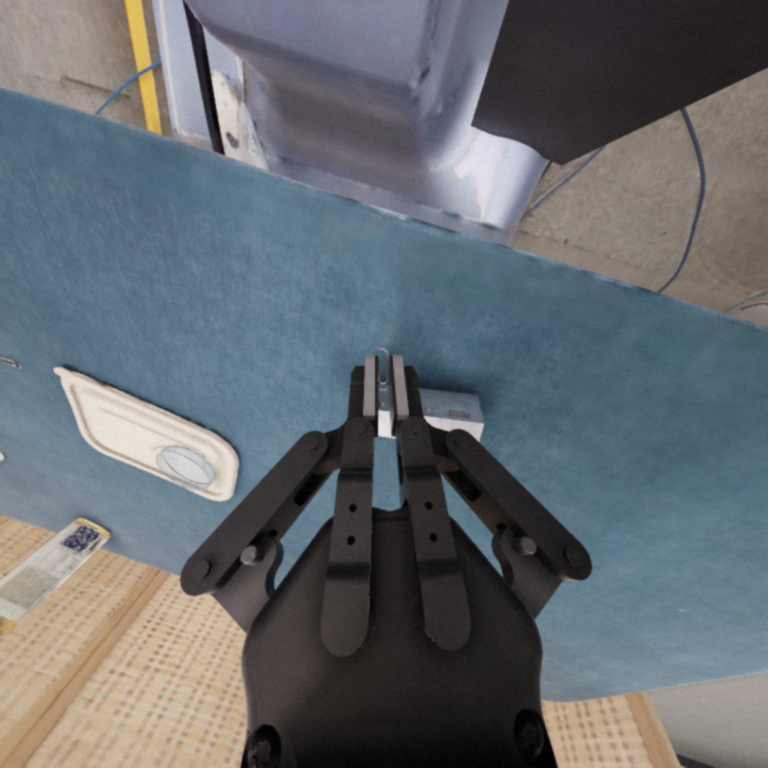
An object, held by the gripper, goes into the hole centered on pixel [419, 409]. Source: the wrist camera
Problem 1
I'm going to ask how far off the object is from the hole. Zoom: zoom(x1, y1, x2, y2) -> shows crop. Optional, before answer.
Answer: zoom(300, 260, 480, 440)
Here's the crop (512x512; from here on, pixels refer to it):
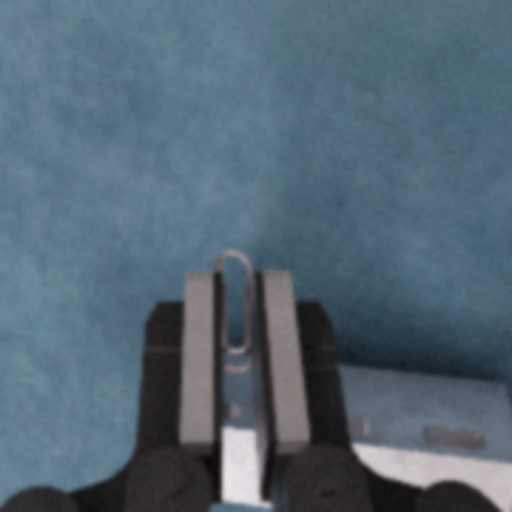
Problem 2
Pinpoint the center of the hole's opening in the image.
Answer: (338, 423)
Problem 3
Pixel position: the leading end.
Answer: (234, 371)
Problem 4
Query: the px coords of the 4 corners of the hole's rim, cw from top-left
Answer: (310, 411), (369, 418), (368, 436), (307, 428)
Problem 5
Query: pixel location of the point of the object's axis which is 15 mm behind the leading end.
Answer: (235, 310)
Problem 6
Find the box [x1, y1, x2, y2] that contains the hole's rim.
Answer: [307, 411, 369, 436]
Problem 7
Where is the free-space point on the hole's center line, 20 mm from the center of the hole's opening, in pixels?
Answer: (347, 347)
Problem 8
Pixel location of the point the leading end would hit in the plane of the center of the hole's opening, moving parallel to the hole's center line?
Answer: (234, 425)
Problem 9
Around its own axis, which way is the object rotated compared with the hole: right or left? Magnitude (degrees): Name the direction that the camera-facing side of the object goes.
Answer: Can't tell exactly from this view: probably between 15 deg left and 15 deg right. I'd look again from closer, or from another side.
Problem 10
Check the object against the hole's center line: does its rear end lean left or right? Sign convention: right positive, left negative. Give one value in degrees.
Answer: 0
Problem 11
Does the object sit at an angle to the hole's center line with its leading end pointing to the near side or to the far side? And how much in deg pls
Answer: 4 deg to the far side
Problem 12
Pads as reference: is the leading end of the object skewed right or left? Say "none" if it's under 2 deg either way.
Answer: none
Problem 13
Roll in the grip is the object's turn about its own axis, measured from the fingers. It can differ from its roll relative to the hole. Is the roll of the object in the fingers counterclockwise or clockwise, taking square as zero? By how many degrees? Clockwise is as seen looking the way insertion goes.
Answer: Hard to tell from this view: probably between 22 deg clockwise and 8 deg counterclockwise. I'd look again from closer, or from another side.
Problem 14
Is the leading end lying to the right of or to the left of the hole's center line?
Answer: Left
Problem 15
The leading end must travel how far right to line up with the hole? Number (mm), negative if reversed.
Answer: +22.9
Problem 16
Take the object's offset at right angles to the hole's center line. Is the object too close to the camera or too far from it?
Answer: Too close
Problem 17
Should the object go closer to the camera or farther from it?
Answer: Farther
